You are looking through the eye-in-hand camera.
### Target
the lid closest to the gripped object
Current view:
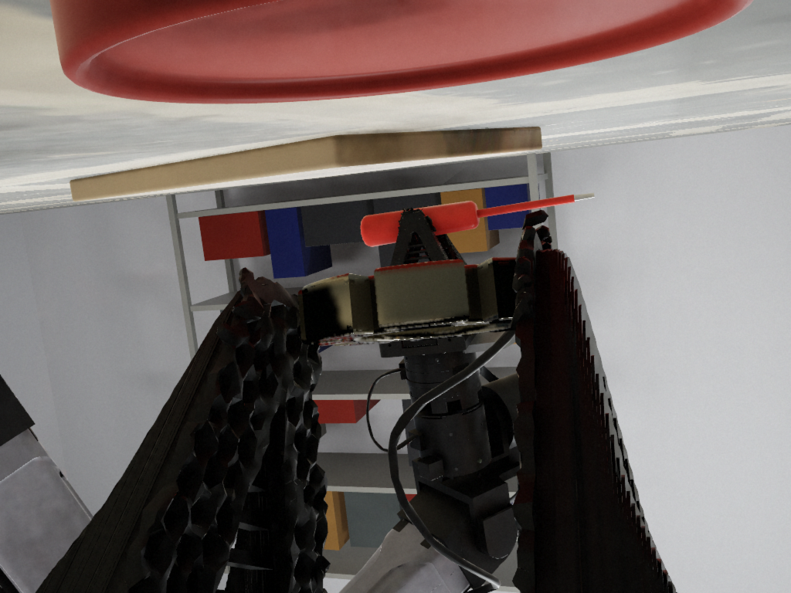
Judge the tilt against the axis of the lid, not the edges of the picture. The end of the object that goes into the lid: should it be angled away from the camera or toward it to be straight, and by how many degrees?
Toward the camera, 15°
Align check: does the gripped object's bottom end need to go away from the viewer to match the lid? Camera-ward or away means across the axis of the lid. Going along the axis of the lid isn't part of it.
yes
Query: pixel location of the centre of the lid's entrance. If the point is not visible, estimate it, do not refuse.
(407, 57)
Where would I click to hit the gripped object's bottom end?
(429, 280)
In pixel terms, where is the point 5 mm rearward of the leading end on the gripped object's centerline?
(432, 315)
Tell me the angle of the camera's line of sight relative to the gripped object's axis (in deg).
83°
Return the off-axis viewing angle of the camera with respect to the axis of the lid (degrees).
82°
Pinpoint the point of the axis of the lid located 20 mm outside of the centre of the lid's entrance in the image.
(421, 197)
